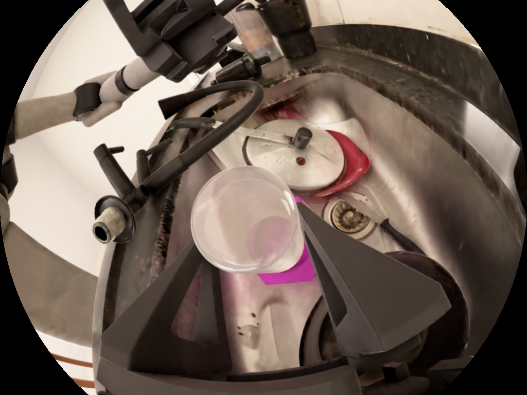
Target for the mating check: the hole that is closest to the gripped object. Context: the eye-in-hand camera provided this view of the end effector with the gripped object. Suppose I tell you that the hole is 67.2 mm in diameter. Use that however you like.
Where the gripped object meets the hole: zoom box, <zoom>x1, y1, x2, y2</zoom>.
<zoom>150, 140, 340, 330</zoom>
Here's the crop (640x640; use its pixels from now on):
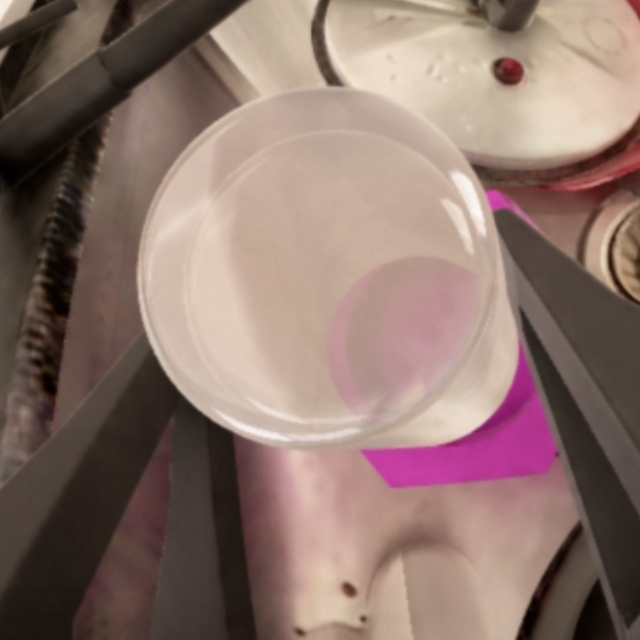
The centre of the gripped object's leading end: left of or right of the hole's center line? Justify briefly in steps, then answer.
Leading end at [419, 348], hole at [441, 349]
Gap along the axis ≈ 9.4 mm
Pushed straight in, it lands at [426, 343]
Its miss has a component of 14.9 px left
Scale that way ≈ 2.97 px/mm
Offset = 14.9 / 2.97 = 5.0 mm
Answer: left
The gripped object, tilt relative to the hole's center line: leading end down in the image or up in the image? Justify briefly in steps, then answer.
Leading end at [419, 348]
50 mm back along its center line: [401, 335]
If it were straight, that would be at [361, 385]
The difference has a component of 50.5 px up in the image
At about 4.12 px/mm, that's 50.5 / 4.12 = 12.3 mm
Its tail end leans asin(12.3 / 50) = 14° that way, so its leading end points down in the image
Answer: down
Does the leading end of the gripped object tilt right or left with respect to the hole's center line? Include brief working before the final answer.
Leading end at [419, 348]
50 mm back along its center line: [401, 335]
If it were straight, that would be at [361, 385]
The difference has a component of 35.9 px right
At about 4.04 px/mm, that's 35.9 / 4.04 = 8.9 mm
Its tail end leans asin(8.9 / 50) = 10° that way, so its leading end points left
Answer: left
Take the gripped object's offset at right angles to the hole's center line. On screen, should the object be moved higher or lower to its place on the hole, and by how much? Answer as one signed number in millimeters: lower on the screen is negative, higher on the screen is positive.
-2.1 mm
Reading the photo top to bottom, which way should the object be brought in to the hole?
Toward the bottom
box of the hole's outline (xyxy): [346, 247, 544, 445]
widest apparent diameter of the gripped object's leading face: 197 px
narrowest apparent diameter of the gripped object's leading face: 193 px
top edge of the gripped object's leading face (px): [421, 251]
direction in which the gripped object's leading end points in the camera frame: [0.14, 0.31, 0.94]
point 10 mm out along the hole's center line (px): [434, 355]
